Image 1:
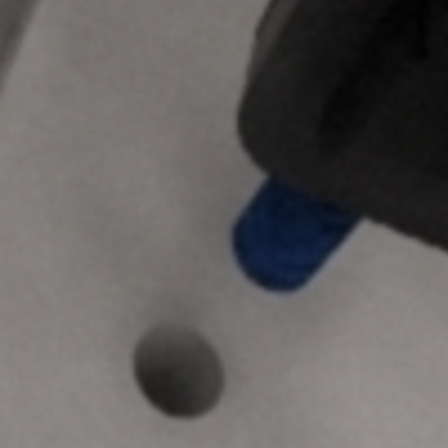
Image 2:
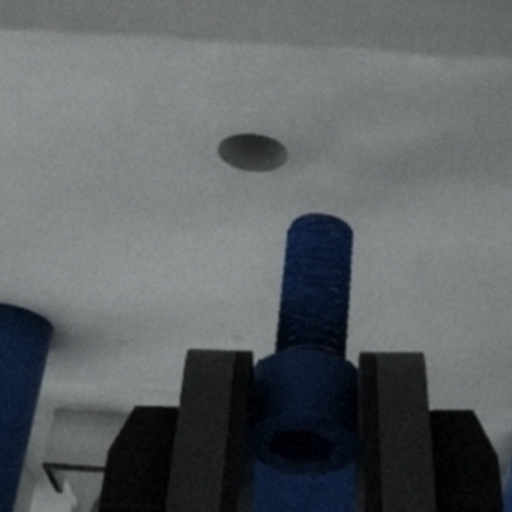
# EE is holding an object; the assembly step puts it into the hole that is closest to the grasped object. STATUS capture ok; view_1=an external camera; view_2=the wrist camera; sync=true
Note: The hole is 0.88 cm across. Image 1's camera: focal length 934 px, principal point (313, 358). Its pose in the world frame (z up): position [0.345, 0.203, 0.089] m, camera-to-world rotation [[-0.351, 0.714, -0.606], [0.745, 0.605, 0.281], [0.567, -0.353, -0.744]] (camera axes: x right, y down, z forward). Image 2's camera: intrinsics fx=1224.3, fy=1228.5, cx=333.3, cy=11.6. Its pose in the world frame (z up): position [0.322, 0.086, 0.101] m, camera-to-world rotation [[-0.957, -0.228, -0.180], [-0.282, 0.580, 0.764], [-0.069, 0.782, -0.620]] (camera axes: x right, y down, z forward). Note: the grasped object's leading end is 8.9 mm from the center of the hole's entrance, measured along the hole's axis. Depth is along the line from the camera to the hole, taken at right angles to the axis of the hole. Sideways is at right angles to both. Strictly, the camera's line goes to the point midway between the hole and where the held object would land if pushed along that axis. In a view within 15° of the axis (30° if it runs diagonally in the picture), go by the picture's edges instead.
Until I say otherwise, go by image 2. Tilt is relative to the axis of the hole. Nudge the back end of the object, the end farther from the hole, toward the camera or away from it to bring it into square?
Away from it
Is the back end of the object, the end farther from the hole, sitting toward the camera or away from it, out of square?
Toward the camera
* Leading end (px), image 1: (271, 253)
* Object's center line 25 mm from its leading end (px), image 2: (304, 415)
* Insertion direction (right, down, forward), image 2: [0.07, -0.78, 0.62]
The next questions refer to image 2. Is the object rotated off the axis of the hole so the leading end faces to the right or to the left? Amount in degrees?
0°
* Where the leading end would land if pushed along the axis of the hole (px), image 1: (221, 294)
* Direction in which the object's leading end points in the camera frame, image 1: [-0.42, 0.42, 0.80]
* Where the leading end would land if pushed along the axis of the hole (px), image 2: (325, 168)
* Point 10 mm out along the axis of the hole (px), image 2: (244, 224)
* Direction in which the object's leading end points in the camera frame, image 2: [0.06, -0.67, 0.74]
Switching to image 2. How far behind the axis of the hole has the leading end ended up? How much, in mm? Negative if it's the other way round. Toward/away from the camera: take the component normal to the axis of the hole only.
2
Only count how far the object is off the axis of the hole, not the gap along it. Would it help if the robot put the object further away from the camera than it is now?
No
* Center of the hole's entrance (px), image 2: (253, 154)
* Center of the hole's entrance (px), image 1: (180, 369)
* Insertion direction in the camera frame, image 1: [-0.57, 0.35, 0.74]
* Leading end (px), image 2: (320, 230)
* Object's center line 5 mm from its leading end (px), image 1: (294, 223)
